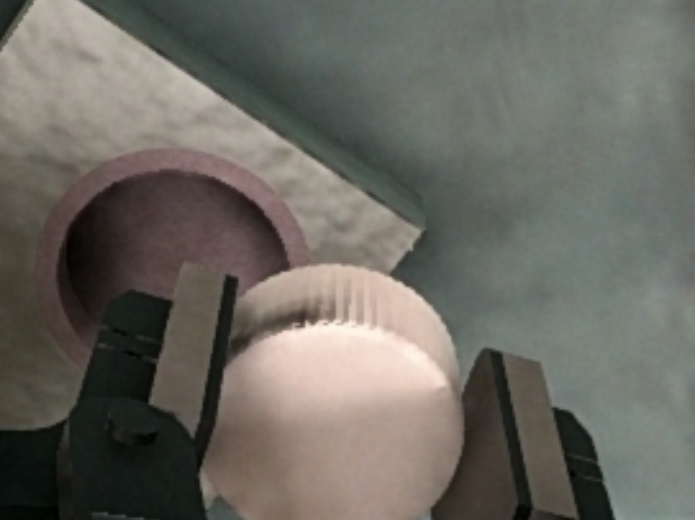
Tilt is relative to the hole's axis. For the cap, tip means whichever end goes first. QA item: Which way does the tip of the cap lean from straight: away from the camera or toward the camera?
The tip leans 5.3° toward the camera.
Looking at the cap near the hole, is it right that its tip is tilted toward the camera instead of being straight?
Yes
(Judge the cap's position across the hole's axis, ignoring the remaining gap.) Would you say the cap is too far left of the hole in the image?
No
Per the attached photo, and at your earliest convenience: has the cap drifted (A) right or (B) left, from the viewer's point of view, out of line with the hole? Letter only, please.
A
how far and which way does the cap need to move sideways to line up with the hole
23.2 mm left
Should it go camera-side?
No.
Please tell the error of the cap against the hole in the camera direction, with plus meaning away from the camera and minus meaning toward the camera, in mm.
-11.9 mm
